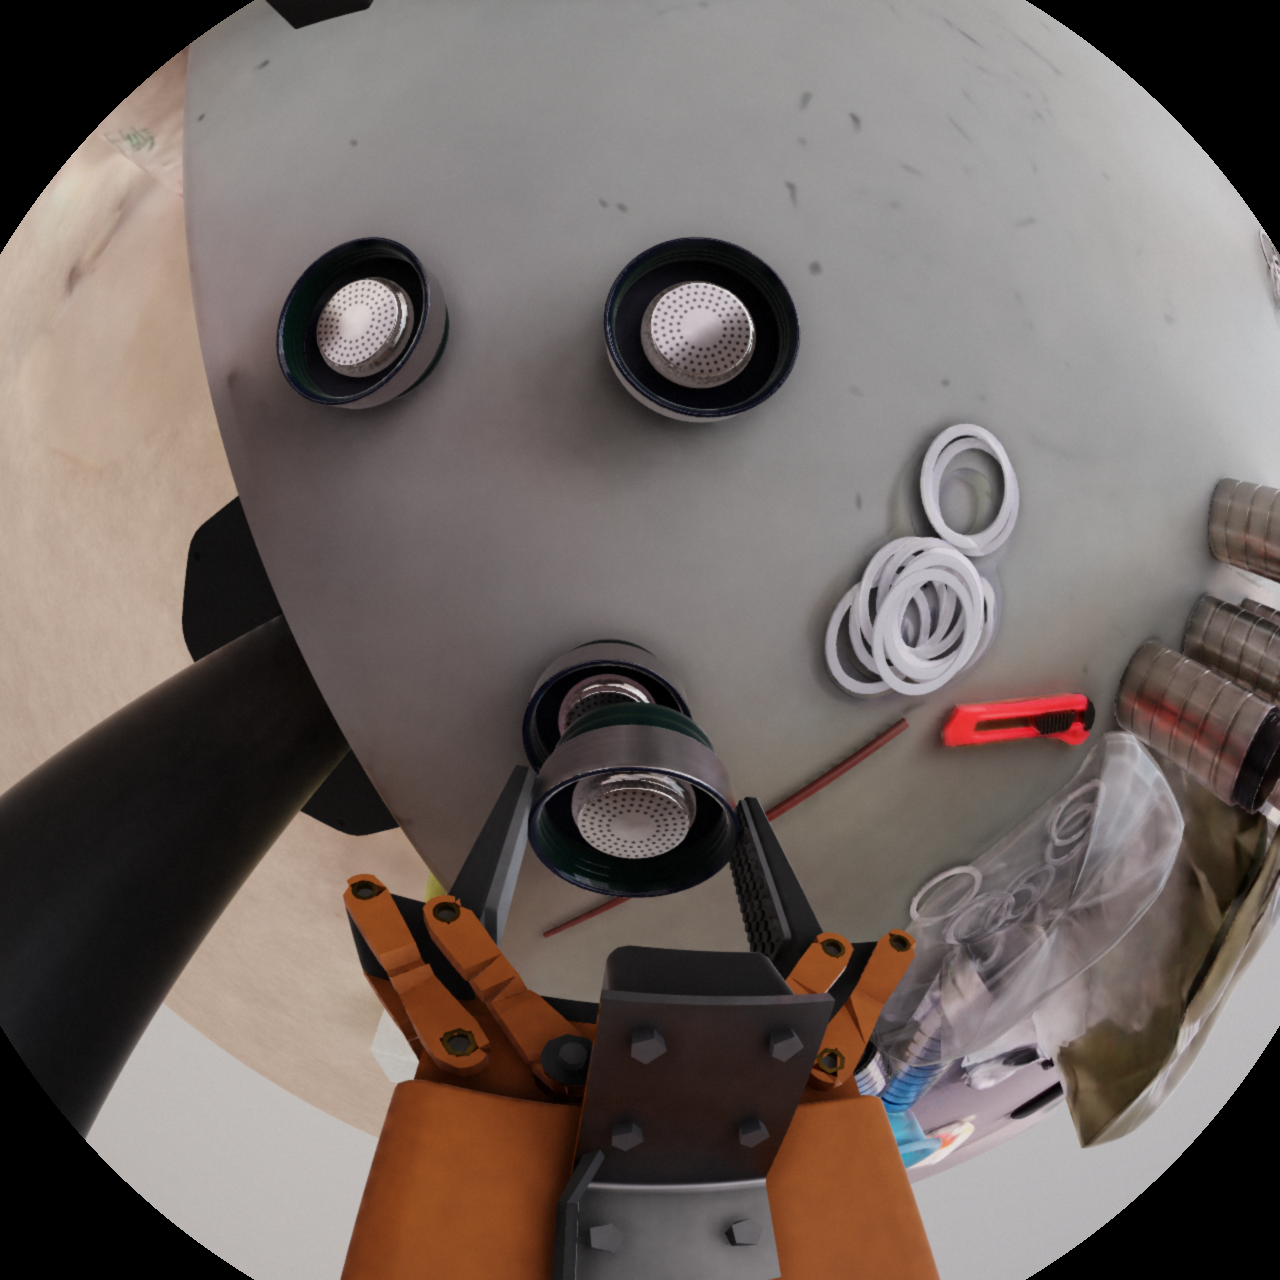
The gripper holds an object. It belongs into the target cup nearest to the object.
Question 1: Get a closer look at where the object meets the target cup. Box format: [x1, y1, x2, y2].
[430, 510, 820, 900]
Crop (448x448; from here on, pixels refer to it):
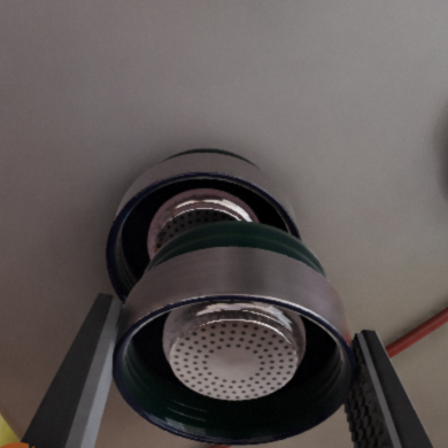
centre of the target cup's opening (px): (204, 264)
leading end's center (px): (235, 292)
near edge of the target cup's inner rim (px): (203, 176)
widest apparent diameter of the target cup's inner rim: 187 px
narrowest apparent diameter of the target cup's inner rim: 161 px
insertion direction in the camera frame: [-0.03, -0.32, 0.95]
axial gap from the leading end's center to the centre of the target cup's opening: 13.7 mm
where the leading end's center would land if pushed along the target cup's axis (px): (234, 271)
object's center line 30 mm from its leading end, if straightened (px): (238, 350)
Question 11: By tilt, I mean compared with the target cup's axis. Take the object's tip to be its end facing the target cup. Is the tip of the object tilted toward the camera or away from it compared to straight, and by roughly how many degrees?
Toward the camera, 11°
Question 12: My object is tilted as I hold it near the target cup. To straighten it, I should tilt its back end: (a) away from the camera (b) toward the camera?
b
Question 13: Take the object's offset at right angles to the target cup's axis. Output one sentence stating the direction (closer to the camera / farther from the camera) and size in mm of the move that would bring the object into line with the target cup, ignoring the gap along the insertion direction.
Move it 2.6 mm closer to the camera.
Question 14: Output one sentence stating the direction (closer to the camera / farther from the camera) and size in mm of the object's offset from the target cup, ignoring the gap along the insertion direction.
The object is 2.6 mm farther from the camera.
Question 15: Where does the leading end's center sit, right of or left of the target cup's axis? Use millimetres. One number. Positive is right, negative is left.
10.4
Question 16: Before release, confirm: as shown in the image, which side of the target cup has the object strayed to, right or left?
Right
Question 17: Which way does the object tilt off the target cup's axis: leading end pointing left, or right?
right
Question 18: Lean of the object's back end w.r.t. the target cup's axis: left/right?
left
